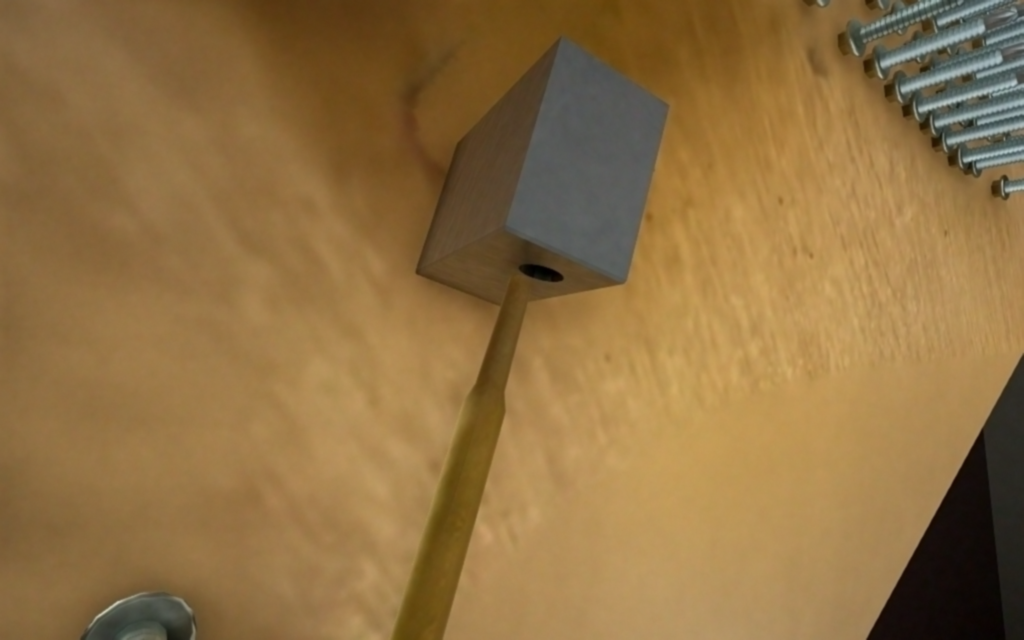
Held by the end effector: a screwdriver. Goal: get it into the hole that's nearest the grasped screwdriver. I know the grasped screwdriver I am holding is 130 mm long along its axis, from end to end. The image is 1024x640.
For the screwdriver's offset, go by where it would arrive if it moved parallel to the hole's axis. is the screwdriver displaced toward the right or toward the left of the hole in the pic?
toward the left

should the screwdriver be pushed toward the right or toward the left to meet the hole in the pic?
toward the right

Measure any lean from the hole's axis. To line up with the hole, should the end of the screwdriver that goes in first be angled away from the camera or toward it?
toward
